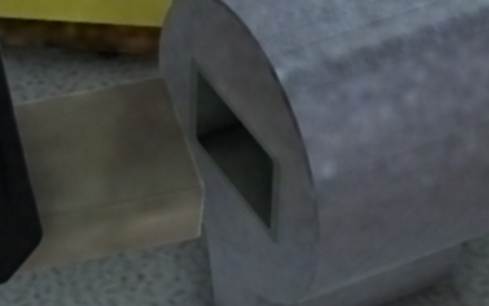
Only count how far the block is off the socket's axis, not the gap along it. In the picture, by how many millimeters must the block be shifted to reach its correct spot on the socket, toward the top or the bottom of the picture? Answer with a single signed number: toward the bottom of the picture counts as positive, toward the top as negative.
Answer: +2 mm

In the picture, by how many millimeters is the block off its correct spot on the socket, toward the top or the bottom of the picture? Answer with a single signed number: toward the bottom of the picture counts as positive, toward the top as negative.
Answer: -2 mm

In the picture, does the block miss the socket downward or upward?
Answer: It misses upward in the picture.

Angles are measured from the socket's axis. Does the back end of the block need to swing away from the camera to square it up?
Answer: No

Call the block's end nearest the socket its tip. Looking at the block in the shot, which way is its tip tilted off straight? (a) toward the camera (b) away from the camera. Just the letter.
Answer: a

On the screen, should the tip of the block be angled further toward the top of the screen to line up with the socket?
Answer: Yes

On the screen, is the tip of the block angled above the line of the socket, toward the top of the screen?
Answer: No

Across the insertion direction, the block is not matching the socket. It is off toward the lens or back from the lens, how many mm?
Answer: Toward the lens, 1 mm.
